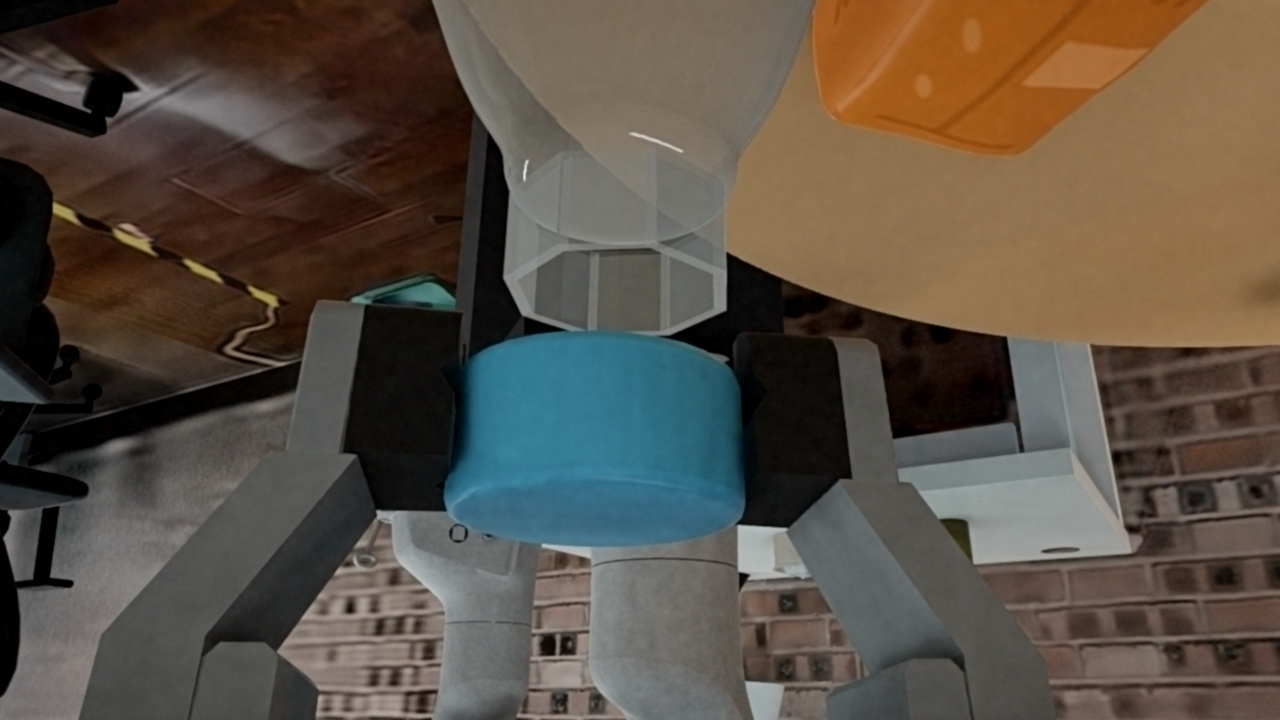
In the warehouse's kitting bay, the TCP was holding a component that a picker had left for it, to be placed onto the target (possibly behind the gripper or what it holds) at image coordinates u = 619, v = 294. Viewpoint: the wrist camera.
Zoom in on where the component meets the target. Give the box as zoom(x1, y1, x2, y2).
zoom(410, 100, 890, 580)
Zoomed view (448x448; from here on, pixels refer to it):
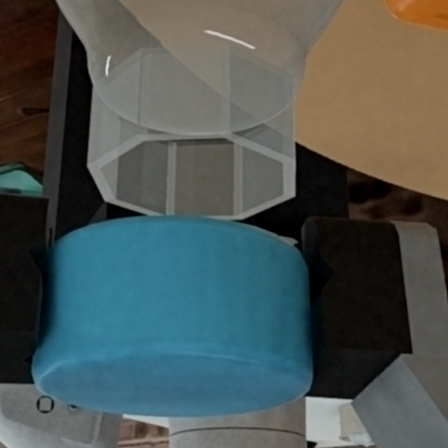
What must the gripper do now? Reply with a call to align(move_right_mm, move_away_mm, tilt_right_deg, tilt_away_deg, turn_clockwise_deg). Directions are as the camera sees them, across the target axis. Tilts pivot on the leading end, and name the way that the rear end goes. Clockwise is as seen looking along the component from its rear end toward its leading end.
align(2.0, -2.5, 0, 2, 0)
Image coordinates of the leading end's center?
(176, 266)
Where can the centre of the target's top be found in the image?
(195, 181)
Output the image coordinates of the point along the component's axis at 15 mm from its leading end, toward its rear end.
(173, 392)
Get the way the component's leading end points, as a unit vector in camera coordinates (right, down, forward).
[0.00, -0.92, 0.39]
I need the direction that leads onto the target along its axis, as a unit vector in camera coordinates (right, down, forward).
[0.01, -0.93, 0.36]
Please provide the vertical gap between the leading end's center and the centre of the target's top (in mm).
10 mm
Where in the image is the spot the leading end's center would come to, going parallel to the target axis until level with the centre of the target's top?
(178, 189)
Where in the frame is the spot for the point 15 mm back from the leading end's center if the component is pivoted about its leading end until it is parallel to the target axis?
(172, 393)
